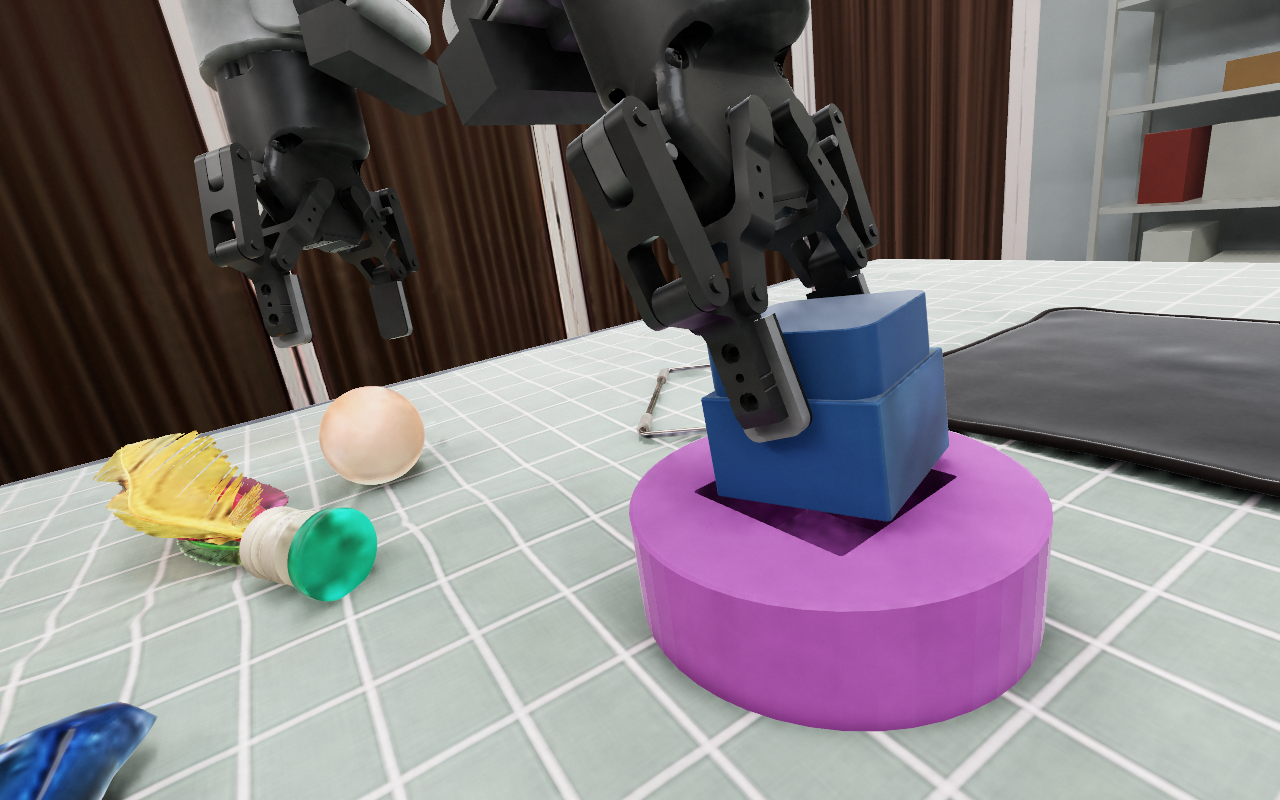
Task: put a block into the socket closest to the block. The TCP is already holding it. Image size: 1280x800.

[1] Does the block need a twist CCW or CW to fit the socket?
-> It needs a 13° twist CW.
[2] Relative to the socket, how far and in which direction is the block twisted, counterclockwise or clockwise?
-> It's twisted 13° counterclockwise.
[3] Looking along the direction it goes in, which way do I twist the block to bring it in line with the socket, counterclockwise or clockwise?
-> Twist it 13° clockwise.
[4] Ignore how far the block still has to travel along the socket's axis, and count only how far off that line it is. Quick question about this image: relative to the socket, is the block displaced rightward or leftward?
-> It's displaced rightward.
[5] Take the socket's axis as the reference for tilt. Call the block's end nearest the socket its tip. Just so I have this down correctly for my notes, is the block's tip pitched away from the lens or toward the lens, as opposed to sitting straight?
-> Toward
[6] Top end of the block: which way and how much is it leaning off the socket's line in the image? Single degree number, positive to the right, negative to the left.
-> -4°
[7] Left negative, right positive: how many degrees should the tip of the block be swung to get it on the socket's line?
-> -4°
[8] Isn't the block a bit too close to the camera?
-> No
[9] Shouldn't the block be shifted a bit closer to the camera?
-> Yes
